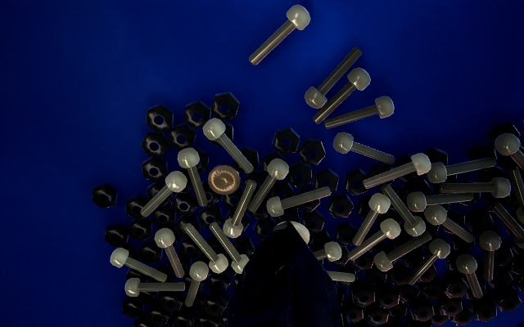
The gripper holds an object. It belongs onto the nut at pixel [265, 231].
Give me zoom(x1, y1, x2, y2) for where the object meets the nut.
zoom(210, 160, 340, 290)
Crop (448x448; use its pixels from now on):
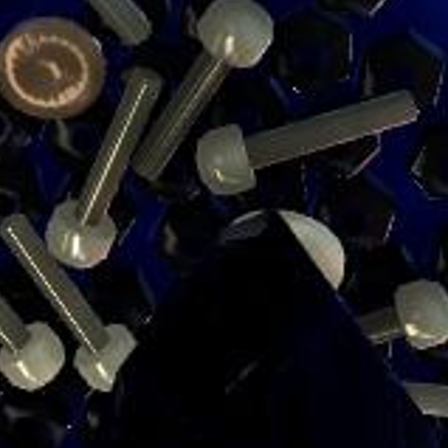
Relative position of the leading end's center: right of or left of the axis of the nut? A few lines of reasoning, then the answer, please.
Leading end at (282, 252), nut at (193, 245)
Gap along the axis ≈ 3.6 mm
Pushed straight on, it lands at (280, 229)
Its miss has a component of 87.7 px right
Scale that way ≈ 10.43 px/mm
Offset = 87.7 / 10.43 = 8.4 mm
Final answer: right
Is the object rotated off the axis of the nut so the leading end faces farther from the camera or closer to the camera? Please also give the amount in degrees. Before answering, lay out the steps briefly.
If it were straight, the object would be seen about 35° from end-on
It's seen about 50° from end-on
Its tail end leans 50 - 35 = 15° farther from the camera, so its leading end points closer to the camera
Final answer: 15 deg closer
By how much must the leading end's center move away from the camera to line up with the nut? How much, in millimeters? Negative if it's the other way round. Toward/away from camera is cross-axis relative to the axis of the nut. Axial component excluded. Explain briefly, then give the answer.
Leading end at (282, 252), nut at (193, 245)
Gap along the axis ≈ 3.6 mm
Pushed straight on, it lands at (280, 229)
Its miss has a component of 11.9 px closer to the camera
Scale that way ≈ 8.66 px/mm
Offset = 11.9 / 8.66 = 1.4 mm
Final answer: 1.4
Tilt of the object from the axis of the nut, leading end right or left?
right
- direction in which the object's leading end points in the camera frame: [0.19, -0.64, 0.74]
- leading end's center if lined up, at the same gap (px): (193, 267)
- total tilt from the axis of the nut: 18 deg
